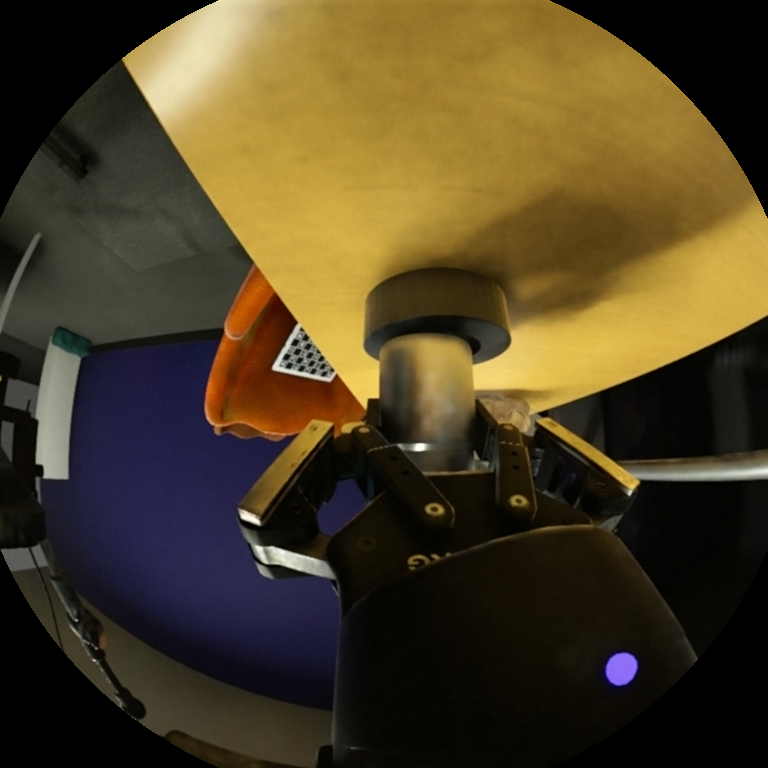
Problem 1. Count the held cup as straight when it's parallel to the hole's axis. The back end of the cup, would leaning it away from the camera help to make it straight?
No

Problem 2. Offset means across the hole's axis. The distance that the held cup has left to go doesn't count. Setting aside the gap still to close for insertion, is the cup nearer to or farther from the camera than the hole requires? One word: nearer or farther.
nearer

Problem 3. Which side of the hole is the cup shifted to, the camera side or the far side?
The camera side, 16 mm.

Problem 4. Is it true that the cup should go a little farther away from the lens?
Yes

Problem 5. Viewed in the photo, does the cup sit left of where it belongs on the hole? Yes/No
Yes

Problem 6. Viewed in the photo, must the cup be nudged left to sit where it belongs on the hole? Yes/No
No

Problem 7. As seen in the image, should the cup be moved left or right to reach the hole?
Right
